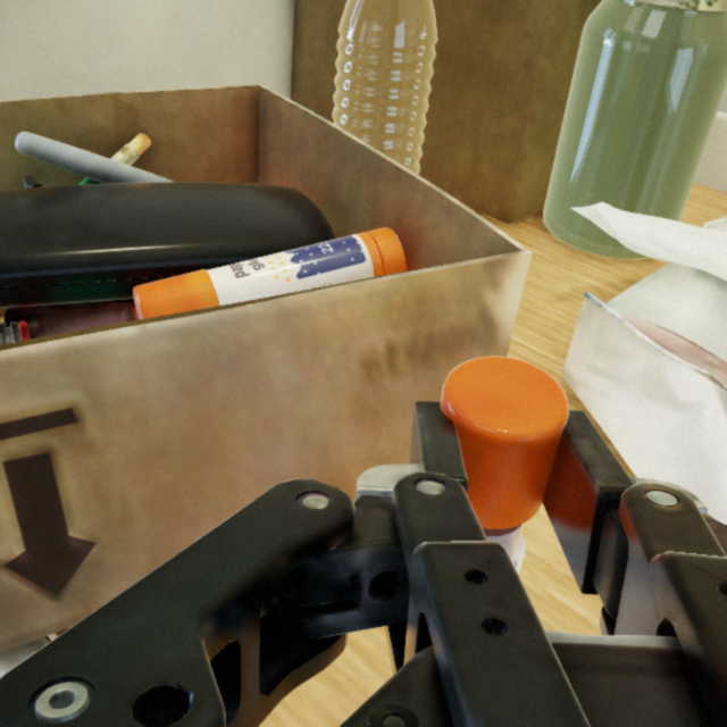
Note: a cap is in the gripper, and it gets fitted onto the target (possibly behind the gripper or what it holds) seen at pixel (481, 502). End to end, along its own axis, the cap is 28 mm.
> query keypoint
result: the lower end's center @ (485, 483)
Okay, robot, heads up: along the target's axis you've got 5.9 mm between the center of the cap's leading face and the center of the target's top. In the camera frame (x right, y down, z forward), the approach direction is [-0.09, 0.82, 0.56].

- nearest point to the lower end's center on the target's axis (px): (485, 483)
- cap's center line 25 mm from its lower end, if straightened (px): (506, 395)
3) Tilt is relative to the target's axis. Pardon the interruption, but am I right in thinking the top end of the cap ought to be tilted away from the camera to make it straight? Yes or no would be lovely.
Yes
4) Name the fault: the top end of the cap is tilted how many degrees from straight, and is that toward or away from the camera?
6 degrees toward the camera
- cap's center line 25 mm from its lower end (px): (504, 403)
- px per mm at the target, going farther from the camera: 2.9
